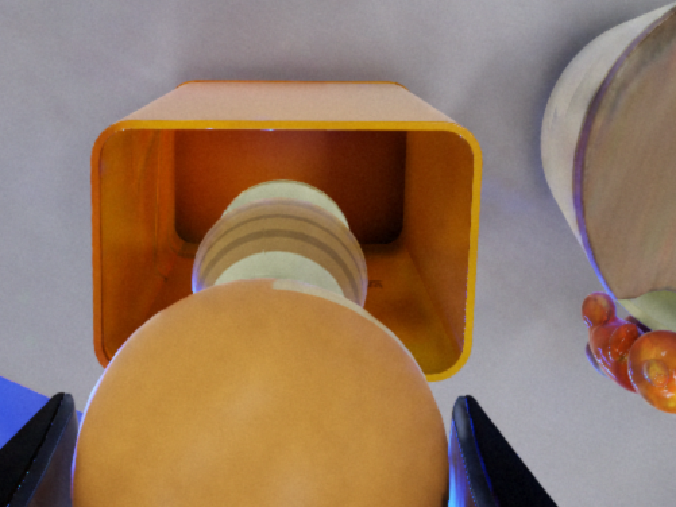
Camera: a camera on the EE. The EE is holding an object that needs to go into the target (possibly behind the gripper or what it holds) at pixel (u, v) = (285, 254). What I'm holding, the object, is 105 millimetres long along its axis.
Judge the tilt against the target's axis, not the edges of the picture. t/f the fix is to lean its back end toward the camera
true
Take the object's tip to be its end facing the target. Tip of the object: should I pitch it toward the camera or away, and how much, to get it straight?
Away, 3°
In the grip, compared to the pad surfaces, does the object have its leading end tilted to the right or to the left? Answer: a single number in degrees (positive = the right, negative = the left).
-1
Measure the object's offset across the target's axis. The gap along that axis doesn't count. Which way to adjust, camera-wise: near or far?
Far.
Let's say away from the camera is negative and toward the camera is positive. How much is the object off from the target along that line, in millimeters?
+2 mm
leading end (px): (283, 246)
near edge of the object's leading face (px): (287, 179)
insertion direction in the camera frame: [-0.02, -0.16, 0.99]
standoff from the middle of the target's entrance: 2 mm
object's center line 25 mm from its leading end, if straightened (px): (280, 282)
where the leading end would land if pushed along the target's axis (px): (283, 243)
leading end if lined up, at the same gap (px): (284, 257)
